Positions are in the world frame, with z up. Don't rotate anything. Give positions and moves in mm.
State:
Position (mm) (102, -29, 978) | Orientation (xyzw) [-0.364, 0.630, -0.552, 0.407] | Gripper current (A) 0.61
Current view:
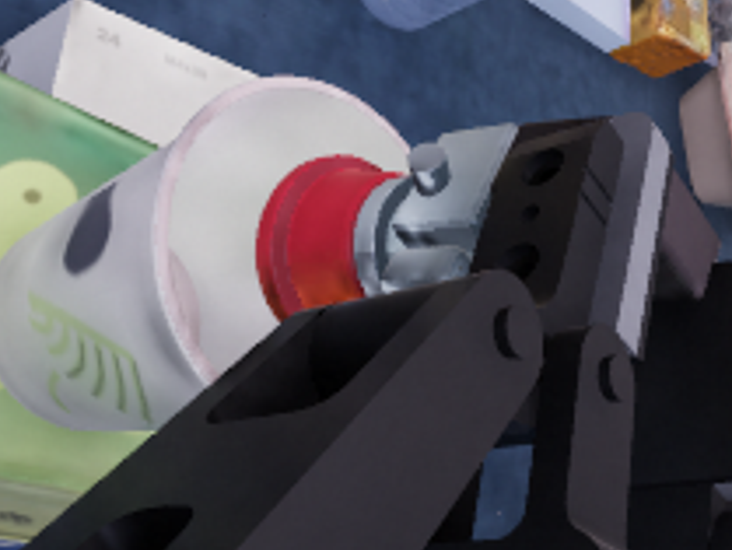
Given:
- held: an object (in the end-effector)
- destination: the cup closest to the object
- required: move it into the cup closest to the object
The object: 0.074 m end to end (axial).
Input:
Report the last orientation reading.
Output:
[-0.364, 0.630, -0.552, 0.407]

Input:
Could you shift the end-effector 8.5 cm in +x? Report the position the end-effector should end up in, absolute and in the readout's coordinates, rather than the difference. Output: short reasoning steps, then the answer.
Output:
Now at (102, -29, 978)
Move by (85, 0, 0)
x: 102 + 85 = 187
y: -29 + 0 = -29
z: 978 + 0 = 978
So: (187, -29, 978)
